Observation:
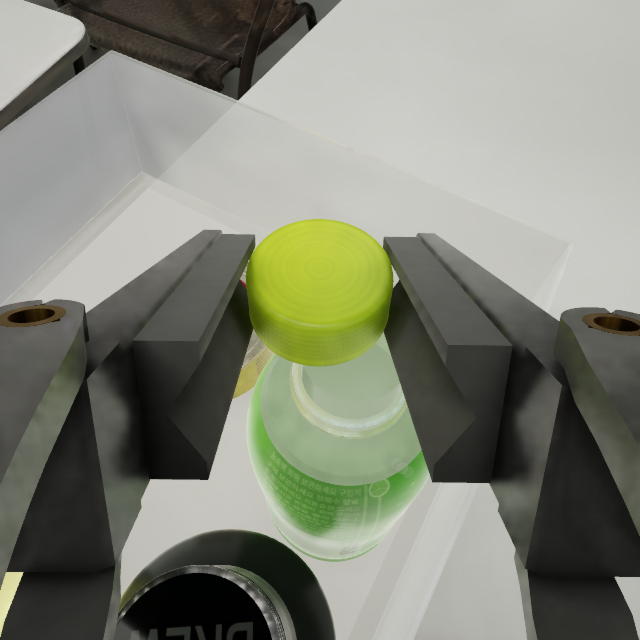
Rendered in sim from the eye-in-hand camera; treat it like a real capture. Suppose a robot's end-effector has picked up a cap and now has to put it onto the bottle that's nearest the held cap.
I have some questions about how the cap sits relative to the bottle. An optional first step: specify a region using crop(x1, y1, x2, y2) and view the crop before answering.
crop(250, 190, 520, 460)
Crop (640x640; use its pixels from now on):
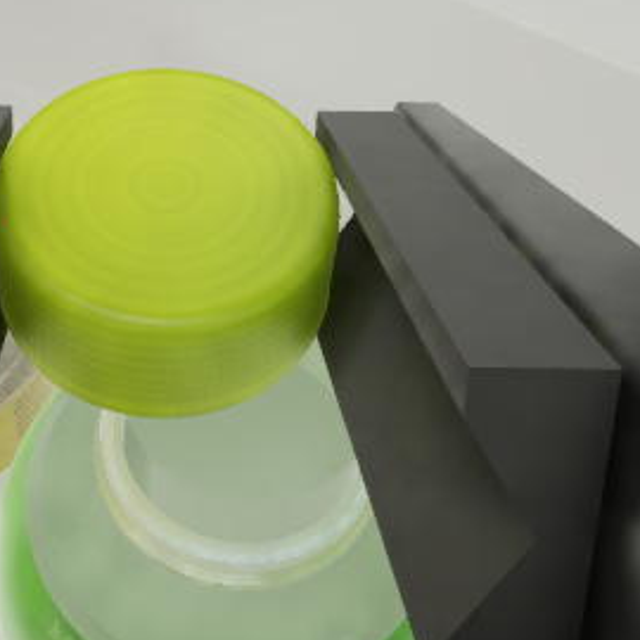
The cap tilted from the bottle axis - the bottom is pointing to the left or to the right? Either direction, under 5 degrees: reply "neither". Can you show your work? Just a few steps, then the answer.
Bottom at (163, 276)
10 mm back along its center line: (165, 207)
If it were straight, that would be at (165, 215)
The difference has a component of 1.1 px to the left
At about 11.62 px/mm, that's 1.1 / 11.62 = 0.1 mm
Its back end leans asin(0.1 / 10) = 1° that way, so its bottom points to the right
Answer: neither
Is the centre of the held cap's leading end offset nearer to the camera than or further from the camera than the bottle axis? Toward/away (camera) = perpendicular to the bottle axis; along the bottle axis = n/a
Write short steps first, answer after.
Bottom at (163, 276), bottle at (250, 379)
Gap along the axis ≈ 10.9 mm
Pushed straight on, it lands at (162, 332)
Its miss has a component of 38.0 px further from the camera
Scale that way ≈ 8.9 px/mm
Offset = 38.0 / 8.9 = 4.3 mm
Answer: Further
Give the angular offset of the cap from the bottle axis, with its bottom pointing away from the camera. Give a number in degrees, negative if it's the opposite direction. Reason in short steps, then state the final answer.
If it were straight, the cap would be seen about 31° from end-on
It's seen about 37° from end-on
Its back end leans 37 - 31 = 6° further from the camera, so its bottom points nearer to the camera
Answer: -6
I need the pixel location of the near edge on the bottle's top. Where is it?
(241, 502)
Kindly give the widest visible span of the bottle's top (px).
261 px
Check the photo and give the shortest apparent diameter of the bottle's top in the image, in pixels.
231 px
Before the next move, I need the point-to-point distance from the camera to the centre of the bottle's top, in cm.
12.3 cm
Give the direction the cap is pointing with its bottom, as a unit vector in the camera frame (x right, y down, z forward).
[-0.01, 0.57, 0.82]
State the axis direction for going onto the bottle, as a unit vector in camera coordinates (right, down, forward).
[-0.02, 0.50, 0.87]
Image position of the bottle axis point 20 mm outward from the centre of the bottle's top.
(267, 272)
